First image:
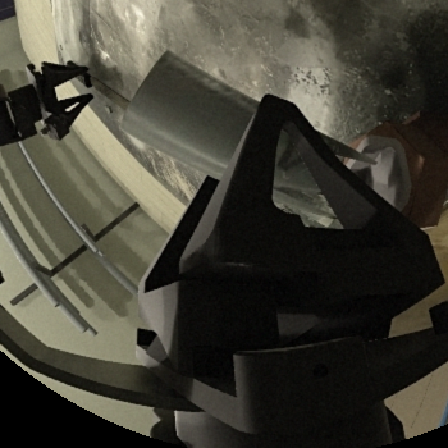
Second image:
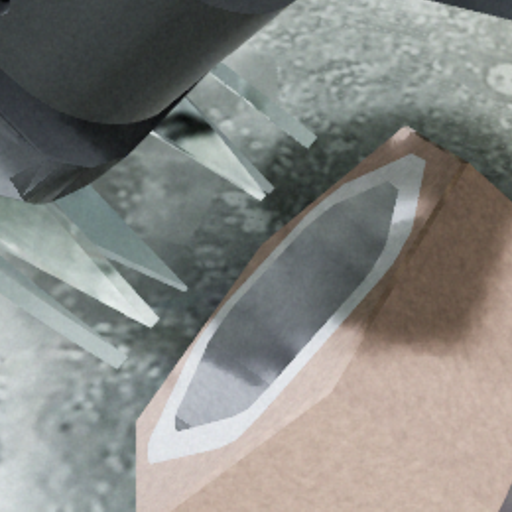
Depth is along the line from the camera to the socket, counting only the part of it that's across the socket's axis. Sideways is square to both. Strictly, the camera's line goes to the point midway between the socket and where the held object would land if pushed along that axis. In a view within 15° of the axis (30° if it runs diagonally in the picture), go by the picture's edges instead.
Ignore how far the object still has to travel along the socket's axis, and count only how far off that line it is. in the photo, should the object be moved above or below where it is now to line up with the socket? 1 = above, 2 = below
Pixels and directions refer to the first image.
1

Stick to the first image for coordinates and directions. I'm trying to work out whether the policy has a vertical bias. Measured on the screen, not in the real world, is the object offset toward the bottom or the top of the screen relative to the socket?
Bottom

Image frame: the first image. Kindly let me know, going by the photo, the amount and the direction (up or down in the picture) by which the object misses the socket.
Down, 4.4 mm

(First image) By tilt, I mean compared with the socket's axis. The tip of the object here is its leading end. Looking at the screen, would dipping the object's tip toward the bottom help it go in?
No

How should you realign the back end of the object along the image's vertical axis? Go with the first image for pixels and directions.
Tilt it down

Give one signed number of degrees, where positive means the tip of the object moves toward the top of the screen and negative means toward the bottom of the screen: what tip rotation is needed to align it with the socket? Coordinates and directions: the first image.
11.0
